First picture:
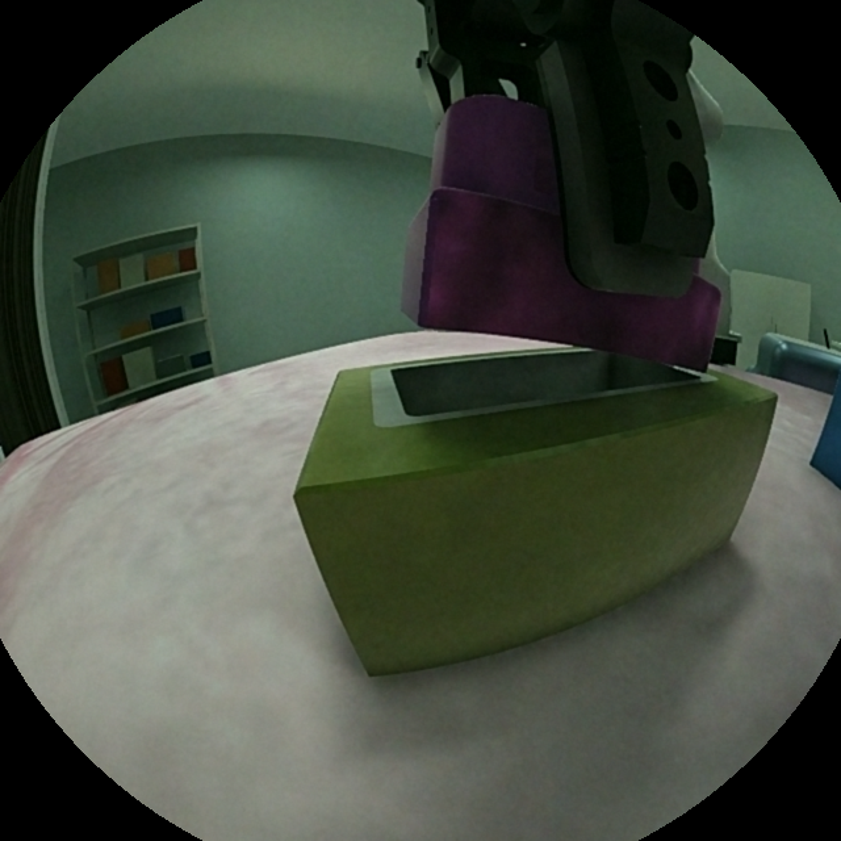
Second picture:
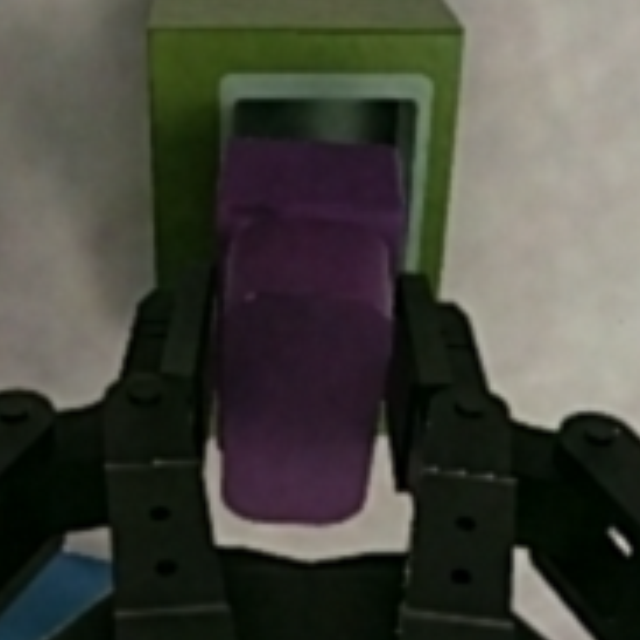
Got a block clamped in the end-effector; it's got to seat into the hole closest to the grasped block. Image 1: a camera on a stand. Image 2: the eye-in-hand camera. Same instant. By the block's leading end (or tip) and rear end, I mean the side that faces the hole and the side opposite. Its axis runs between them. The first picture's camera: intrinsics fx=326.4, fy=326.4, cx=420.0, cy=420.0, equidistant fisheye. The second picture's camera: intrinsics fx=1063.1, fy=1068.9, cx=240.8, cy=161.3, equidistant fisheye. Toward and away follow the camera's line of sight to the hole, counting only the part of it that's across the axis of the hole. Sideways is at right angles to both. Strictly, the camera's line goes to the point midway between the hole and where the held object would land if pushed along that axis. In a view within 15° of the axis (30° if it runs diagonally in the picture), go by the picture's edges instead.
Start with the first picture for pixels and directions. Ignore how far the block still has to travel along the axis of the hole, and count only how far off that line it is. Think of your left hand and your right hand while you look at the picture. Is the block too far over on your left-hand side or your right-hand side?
It's too far over on the right-hand side.

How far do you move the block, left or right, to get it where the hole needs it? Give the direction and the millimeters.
3 mm left

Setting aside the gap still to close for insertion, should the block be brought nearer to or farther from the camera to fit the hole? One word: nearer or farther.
farther

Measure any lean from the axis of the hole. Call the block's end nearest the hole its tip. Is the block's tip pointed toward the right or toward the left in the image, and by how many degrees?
Toward the left, 10°

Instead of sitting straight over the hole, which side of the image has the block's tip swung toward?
Left
